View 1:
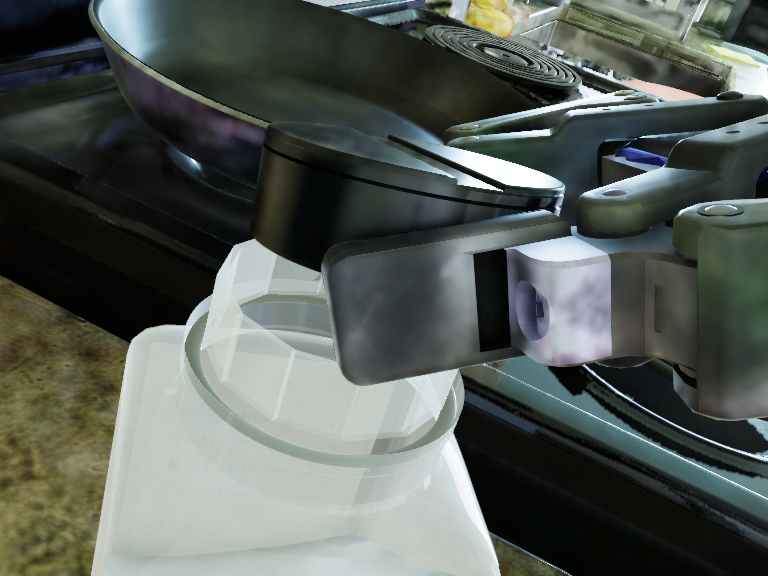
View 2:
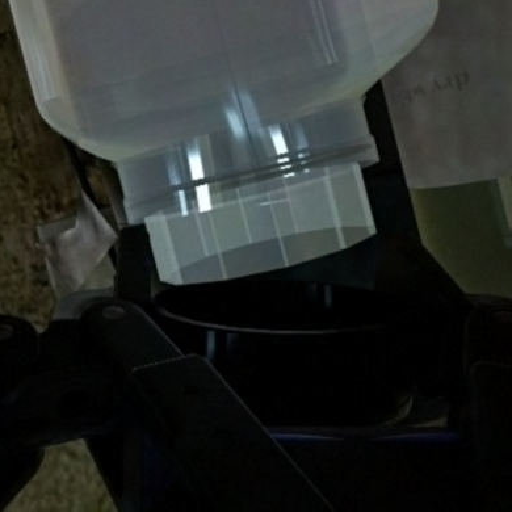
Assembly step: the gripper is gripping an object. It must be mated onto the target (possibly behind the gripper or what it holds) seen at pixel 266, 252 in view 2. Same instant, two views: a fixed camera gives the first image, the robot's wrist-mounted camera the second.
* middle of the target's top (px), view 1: (347, 295)
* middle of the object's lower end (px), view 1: (396, 254)
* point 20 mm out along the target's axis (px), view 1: (375, 201)
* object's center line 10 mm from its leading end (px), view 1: (406, 202)
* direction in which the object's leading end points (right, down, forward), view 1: [-0.20, 0.95, 0.26]
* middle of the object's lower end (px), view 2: (276, 301)
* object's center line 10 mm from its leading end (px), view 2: (276, 347)
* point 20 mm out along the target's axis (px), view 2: (288, 338)
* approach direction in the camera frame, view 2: [-0.25, -0.97, -0.02]
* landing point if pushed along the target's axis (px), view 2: (265, 258)
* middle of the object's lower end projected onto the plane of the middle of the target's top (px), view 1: (381, 296)

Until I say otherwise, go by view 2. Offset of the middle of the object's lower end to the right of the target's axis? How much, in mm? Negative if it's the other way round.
-0.6

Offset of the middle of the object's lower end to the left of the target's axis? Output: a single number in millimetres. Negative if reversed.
0.6

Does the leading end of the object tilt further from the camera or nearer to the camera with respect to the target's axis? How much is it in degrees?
0.0 degrees

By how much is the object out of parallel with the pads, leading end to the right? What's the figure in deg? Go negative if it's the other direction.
-0.4

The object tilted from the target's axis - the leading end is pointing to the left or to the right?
right

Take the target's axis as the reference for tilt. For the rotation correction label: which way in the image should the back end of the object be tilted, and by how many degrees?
Right, 14.4°

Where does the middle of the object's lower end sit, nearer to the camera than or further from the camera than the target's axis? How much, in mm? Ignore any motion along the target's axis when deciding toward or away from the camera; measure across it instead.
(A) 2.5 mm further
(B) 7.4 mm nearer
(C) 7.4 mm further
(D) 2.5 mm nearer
B

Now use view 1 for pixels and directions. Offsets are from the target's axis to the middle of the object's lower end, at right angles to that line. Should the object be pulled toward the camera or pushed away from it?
pulled

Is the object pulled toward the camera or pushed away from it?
pushed
